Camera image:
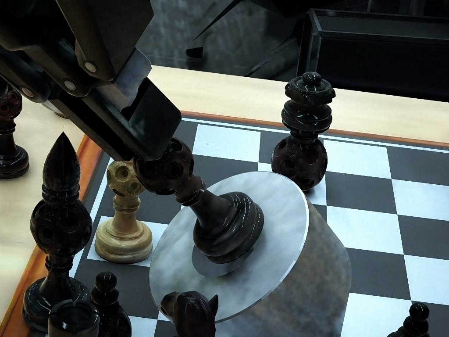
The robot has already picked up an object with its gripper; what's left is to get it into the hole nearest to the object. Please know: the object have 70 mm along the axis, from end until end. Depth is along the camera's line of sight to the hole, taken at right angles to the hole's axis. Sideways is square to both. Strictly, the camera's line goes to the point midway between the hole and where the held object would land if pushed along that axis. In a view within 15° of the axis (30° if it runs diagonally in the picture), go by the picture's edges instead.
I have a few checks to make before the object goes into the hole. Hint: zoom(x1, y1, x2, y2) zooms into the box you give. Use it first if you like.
zoom(120, 100, 340, 320)
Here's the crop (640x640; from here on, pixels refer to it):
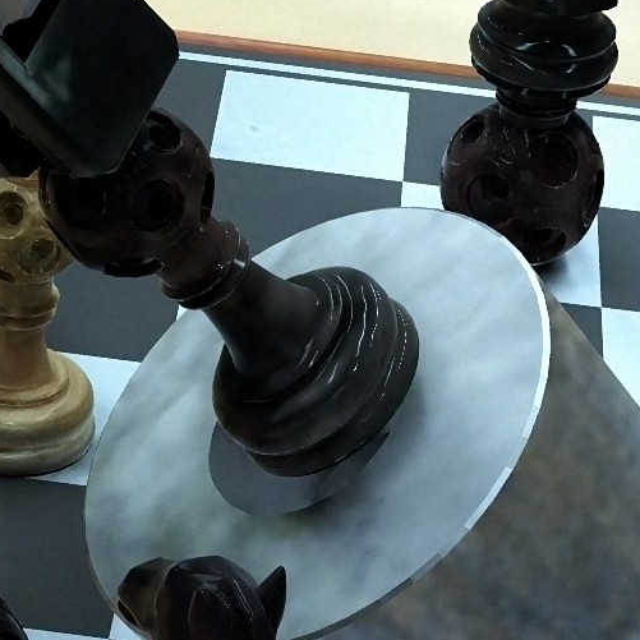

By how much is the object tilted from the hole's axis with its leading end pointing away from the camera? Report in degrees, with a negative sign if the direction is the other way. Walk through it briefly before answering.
Leading end at (334, 390)
30 mm back along its center line: (198, 256)
If it were straight, that would be at (215, 255)
The difference has a component of 12.5 px away from the camera
At about 4.71 px/mm, that's 12.5 / 4.71 = 2.7 mm
Its back end leans asin(2.7 / 30) = 5° that way, so its leading end points toward the camera
So: -5

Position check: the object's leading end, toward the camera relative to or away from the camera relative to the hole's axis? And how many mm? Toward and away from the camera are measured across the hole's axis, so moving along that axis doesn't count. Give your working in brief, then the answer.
Leading end at (334, 390), hole at (306, 418)
Gap along the axis ≈ 5.3 mm
Pushed straight in, it lands at (354, 412)
Its miss has a component of 27.7 px toward the camera
Scale that way ≈ 4.85 px/mm
Offset = 27.7 / 4.85 = 5.7 mm
So: 5.7 mm toward

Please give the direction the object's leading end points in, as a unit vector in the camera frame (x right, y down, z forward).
[0.59, 0.61, 0.54]

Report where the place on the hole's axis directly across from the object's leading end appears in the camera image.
(286, 396)

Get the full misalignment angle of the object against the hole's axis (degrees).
6
